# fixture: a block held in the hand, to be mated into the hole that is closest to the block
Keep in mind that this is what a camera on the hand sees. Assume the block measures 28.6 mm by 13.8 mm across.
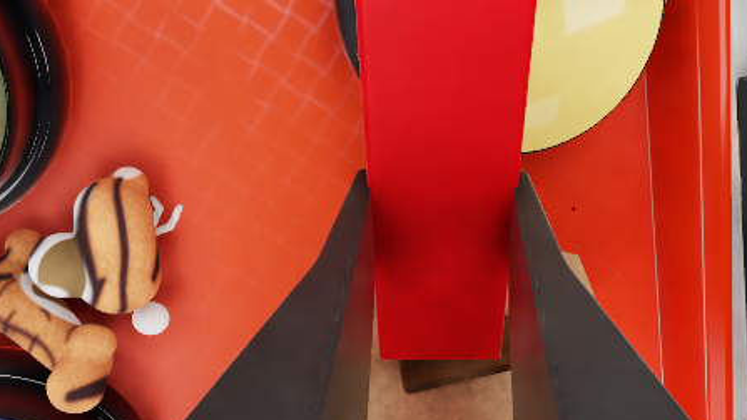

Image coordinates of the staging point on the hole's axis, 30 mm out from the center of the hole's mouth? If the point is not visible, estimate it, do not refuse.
(449, 282)
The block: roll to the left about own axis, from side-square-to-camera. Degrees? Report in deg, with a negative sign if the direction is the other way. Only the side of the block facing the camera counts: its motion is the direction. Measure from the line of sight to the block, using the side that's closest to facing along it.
-1
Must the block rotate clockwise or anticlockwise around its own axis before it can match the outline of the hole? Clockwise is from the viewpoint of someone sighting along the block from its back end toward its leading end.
Anticlockwise
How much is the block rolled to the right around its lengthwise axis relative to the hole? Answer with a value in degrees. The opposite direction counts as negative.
-11
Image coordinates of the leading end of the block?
(439, 340)
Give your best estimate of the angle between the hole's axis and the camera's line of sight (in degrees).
31 degrees
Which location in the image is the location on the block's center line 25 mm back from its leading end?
(441, 264)
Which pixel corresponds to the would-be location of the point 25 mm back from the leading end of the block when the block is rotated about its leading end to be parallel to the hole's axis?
(429, 279)
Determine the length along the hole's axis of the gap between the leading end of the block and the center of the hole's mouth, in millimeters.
6 mm
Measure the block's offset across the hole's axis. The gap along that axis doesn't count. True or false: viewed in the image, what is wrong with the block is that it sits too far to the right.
False
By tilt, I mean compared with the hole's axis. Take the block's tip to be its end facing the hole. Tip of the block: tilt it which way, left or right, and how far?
7° to the right
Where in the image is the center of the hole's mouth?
(459, 353)
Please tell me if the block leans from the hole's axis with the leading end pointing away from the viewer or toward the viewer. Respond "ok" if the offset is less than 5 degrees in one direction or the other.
Toward
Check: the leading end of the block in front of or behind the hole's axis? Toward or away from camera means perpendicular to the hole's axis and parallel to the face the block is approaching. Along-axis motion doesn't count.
Behind
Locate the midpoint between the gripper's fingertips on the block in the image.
(447, 194)
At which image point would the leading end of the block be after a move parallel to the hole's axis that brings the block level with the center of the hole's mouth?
(441, 351)
